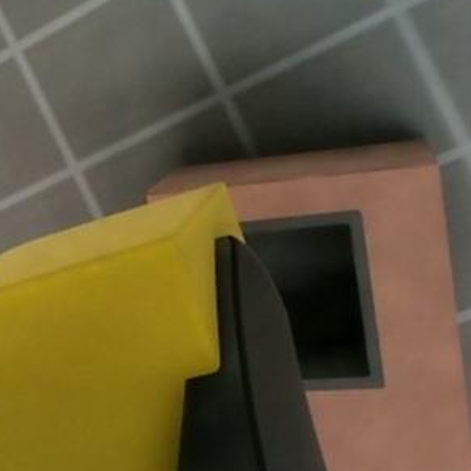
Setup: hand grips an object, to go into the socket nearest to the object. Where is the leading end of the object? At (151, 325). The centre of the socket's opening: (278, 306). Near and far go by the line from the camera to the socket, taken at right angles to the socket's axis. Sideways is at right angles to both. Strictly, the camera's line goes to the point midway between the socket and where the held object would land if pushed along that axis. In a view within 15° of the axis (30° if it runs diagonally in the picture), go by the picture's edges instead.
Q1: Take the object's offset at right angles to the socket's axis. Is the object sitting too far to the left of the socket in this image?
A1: Yes
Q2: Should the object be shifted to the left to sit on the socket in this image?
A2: No
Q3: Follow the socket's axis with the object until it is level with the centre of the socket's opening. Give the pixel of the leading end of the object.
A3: (228, 216)
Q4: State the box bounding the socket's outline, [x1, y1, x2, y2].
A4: [190, 223, 370, 382]
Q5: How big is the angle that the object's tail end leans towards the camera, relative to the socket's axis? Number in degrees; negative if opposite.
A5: 0
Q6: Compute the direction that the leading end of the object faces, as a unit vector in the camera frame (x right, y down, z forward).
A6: [0.35, -0.15, 0.93]
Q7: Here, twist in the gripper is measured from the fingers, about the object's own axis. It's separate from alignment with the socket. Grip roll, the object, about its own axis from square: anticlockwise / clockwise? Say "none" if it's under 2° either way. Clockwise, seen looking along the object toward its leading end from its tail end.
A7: none
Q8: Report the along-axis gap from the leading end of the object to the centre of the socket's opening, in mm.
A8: 75
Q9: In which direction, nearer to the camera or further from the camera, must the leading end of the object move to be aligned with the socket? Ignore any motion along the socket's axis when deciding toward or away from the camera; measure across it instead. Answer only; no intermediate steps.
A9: Further
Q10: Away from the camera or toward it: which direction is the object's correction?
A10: Away from the camera.
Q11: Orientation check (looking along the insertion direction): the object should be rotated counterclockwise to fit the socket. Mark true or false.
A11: False
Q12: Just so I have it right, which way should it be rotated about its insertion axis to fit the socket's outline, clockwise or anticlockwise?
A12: Clockwise
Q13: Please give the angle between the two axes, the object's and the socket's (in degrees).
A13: 1
